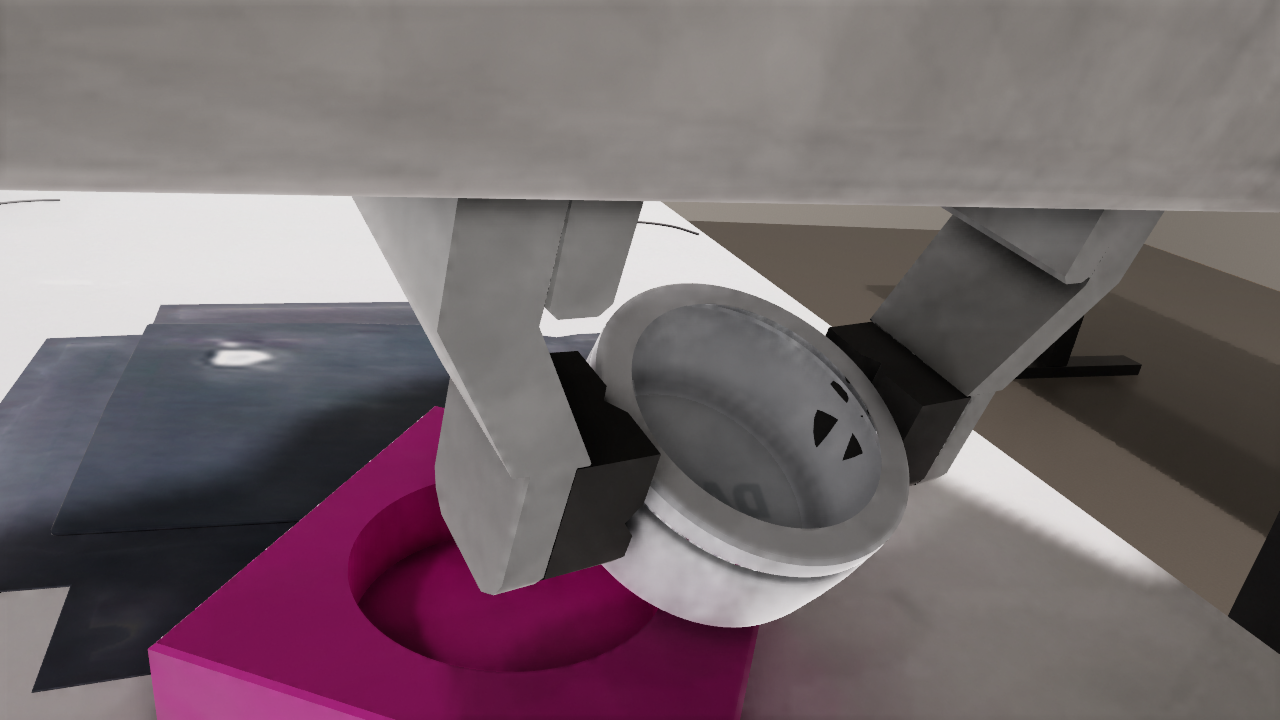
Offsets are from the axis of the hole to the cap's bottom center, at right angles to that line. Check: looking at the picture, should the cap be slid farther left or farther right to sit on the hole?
Farther left
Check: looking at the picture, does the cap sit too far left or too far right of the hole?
Too far right
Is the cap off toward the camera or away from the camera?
toward the camera
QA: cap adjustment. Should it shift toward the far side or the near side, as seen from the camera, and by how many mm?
Far side, 1.2 mm
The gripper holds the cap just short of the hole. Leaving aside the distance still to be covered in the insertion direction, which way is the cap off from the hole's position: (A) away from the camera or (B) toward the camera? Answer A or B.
B
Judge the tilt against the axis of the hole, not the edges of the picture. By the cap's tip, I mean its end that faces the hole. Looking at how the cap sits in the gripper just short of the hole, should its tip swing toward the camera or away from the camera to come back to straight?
Its tip should swing 22° toward the camera.
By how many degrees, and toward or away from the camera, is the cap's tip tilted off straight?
22 degrees, away from the camera.
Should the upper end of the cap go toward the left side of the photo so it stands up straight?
Yes
